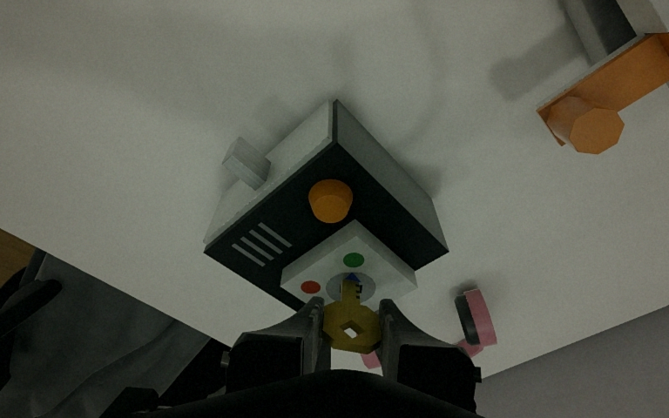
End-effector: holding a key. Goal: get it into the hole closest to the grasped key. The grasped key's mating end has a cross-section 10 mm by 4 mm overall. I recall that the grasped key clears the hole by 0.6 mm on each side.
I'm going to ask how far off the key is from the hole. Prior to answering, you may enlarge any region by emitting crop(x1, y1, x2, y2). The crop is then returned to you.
crop(290, 250, 390, 350)
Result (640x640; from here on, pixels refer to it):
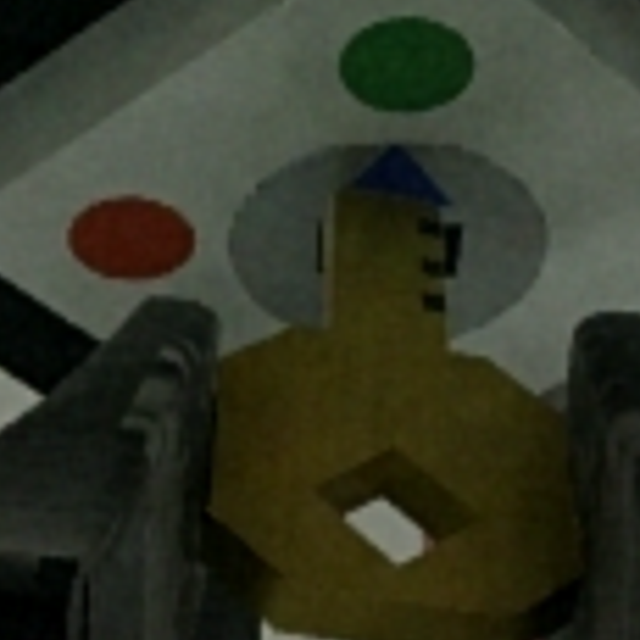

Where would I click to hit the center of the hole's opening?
[388, 249]

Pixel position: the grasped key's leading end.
[382, 200]

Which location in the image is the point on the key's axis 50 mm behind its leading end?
[391, 587]

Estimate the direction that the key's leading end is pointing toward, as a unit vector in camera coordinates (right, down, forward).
[0.02, -0.38, 0.92]

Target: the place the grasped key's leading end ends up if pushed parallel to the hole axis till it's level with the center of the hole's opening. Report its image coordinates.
[381, 190]

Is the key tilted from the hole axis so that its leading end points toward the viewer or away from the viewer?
away

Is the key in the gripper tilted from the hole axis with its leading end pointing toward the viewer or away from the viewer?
away

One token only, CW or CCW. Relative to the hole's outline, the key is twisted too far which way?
CW

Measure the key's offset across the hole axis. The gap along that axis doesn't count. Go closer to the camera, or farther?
Farther.

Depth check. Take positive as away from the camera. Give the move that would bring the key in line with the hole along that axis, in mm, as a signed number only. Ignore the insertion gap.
+8

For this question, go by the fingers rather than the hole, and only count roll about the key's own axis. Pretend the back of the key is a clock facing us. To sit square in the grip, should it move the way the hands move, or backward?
It should move backward, 9.1°.
